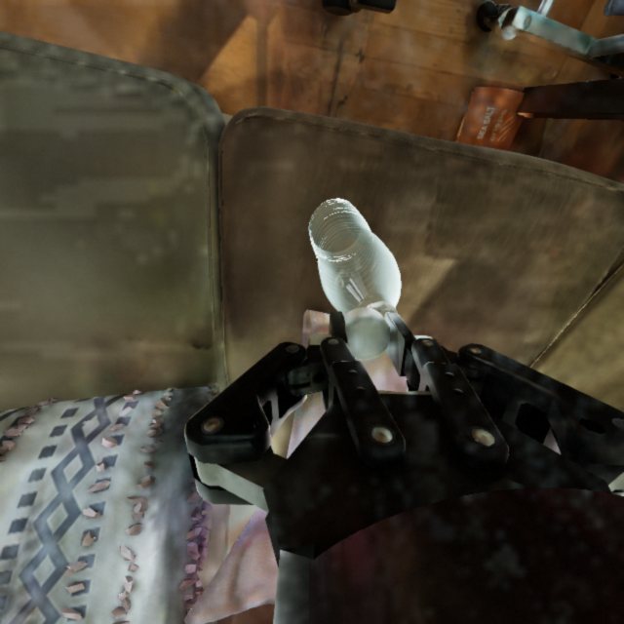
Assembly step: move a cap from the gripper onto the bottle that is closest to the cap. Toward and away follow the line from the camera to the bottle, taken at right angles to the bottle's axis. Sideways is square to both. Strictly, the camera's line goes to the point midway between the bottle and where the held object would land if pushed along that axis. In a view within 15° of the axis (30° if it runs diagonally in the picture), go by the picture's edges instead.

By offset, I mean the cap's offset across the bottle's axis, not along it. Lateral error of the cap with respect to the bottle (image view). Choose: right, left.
Left

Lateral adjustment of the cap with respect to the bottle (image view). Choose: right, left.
Right

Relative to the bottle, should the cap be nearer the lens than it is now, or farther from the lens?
Farther

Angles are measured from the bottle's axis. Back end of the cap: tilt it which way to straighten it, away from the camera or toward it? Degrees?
Away from the camera, 14.7°

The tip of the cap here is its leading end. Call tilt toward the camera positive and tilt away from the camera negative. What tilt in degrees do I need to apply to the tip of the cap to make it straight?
+14.7°

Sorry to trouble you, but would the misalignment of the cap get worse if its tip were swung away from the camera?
Yes
